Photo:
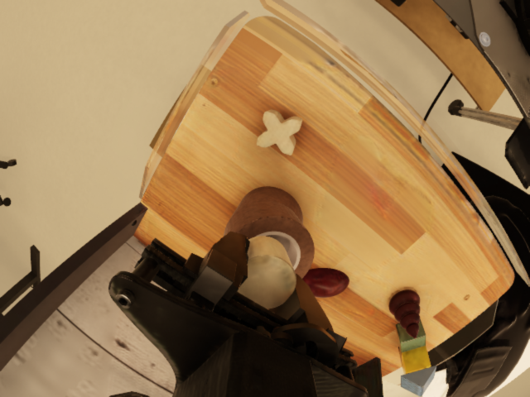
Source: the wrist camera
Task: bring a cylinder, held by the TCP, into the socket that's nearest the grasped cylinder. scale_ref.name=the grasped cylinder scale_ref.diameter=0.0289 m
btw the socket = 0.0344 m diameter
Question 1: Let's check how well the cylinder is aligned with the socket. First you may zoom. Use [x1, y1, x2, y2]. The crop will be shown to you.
[180, 180, 320, 320]
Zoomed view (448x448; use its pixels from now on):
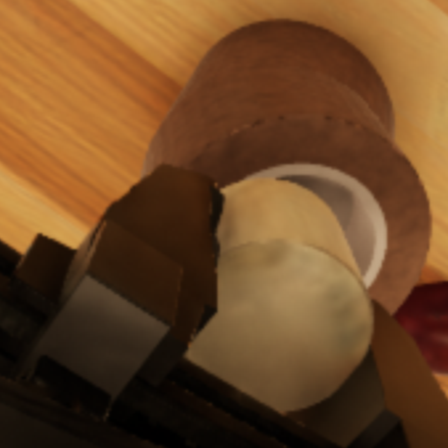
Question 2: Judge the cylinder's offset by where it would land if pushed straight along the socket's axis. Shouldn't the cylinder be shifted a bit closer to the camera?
No
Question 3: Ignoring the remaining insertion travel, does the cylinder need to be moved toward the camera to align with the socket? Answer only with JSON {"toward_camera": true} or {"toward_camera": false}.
{"toward_camera": false}
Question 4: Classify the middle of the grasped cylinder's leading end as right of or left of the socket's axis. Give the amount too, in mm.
Left, 5.4 mm
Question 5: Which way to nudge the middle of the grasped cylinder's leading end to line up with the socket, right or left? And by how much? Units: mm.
Right, 5.4 mm
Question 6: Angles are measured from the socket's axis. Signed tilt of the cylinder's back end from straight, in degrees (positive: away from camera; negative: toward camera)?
-10.9°
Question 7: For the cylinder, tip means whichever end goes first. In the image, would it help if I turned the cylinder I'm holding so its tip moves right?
No
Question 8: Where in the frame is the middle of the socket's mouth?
(292, 251)
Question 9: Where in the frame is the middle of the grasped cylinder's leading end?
(262, 254)
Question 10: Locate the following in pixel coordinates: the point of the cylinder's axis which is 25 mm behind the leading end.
(272, 317)
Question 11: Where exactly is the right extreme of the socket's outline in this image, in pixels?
(373, 224)
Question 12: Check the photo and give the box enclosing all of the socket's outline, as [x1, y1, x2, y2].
[206, 174, 375, 321]
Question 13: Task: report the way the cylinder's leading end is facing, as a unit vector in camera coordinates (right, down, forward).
[-0.07, -0.15, 0.99]
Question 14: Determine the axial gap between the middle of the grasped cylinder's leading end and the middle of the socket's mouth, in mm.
16.0 mm
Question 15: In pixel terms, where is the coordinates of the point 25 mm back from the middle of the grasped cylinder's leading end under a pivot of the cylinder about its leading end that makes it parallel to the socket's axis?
(288, 340)
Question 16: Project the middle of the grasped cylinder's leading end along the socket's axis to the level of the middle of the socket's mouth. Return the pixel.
(249, 211)
